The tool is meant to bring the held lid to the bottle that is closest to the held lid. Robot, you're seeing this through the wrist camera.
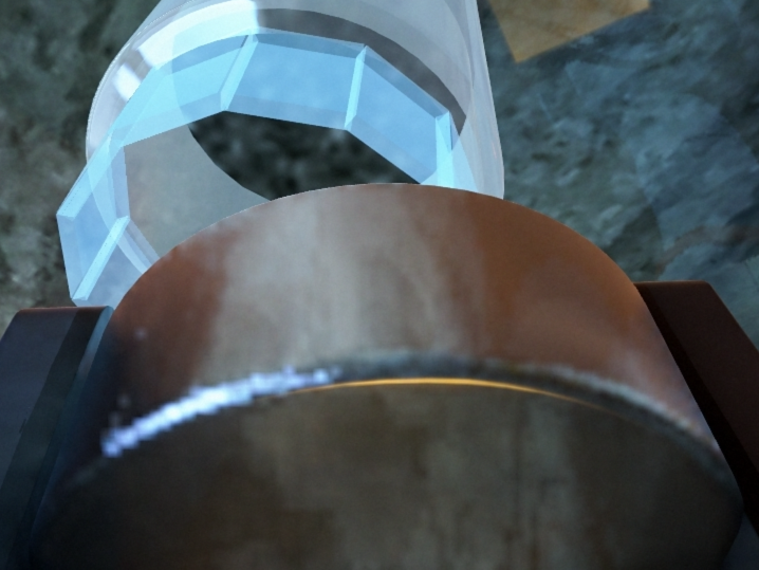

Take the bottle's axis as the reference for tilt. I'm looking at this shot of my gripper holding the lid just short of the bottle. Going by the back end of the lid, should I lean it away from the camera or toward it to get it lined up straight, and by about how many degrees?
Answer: Away from the camera, 2°
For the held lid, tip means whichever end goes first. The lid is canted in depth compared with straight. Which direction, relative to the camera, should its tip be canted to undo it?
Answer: Toward the camera
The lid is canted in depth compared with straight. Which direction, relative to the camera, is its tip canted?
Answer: Away from the camera
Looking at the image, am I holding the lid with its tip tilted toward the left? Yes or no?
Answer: Yes
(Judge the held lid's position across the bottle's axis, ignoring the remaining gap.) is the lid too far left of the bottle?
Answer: no
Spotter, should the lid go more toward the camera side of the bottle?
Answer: Yes
